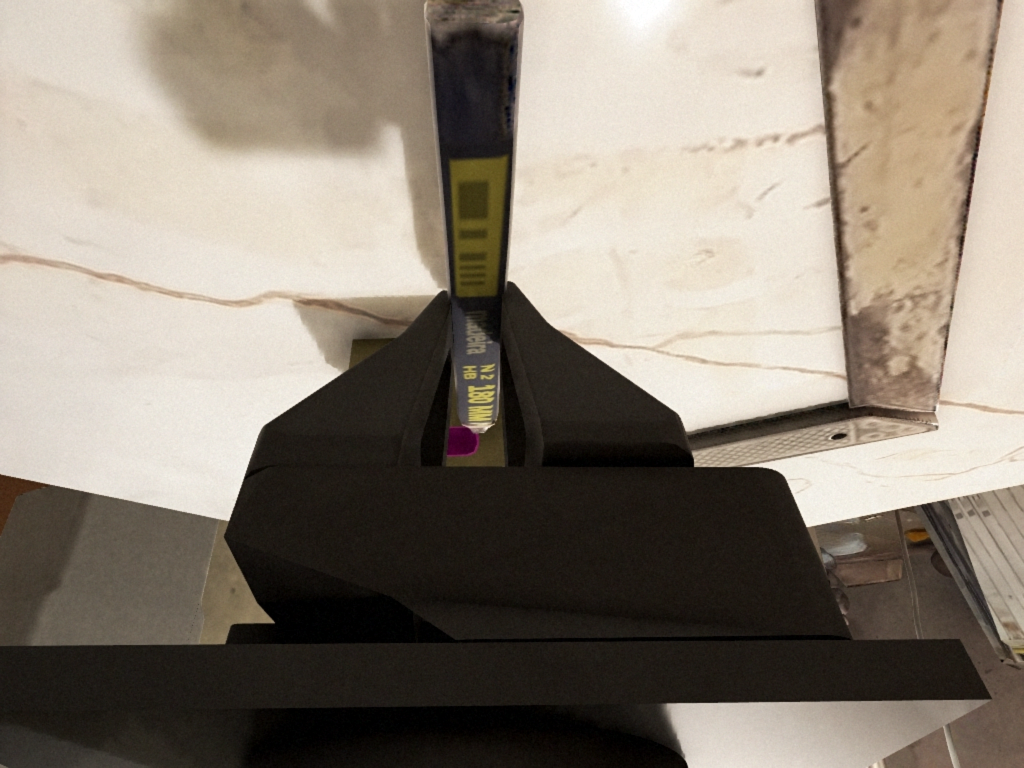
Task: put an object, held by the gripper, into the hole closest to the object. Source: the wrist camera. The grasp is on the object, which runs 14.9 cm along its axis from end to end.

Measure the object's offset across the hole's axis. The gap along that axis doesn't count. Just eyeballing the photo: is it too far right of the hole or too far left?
It's too far right.
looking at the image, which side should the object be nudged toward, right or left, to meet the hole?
left
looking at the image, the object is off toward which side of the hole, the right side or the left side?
the right side
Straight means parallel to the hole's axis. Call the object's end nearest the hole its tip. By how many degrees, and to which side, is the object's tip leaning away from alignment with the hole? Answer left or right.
4 degrees, left
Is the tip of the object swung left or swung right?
It's swung left.
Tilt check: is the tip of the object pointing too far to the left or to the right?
left
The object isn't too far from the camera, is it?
No, it isn't.
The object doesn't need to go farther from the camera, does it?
Yes, it does.
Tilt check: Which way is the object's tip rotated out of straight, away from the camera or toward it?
The tip is rotated 4° away from the camera.
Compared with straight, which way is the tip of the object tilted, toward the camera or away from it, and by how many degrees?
Away from the camera, 4°
